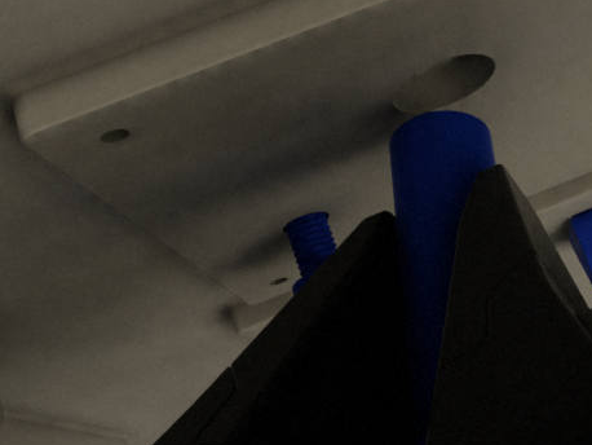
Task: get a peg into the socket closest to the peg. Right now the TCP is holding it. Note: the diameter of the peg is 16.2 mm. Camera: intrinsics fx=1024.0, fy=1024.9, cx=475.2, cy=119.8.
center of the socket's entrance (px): (444, 84)
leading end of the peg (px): (440, 140)
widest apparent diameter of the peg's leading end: 102 px
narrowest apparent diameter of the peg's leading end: 62 px
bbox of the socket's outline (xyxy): [394, 54, 494, 112]
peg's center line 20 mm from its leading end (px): (453, 248)
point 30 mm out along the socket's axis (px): (515, 255)

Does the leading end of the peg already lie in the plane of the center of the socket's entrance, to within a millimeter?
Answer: no
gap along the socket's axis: 7.9 mm
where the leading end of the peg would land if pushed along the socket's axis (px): (422, 98)

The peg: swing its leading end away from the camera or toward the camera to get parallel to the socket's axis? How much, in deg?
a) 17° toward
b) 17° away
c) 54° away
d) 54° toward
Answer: a

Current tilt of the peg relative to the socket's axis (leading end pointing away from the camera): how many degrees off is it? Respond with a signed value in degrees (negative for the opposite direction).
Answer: 17

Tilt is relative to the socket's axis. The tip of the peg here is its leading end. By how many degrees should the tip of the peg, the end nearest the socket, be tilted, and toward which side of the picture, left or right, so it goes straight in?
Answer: 11° to the left

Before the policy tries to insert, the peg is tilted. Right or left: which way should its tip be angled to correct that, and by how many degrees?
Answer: Left, 11 degrees

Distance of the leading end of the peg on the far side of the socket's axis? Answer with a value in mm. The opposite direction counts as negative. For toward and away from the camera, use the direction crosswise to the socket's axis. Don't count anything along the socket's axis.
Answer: 1.7
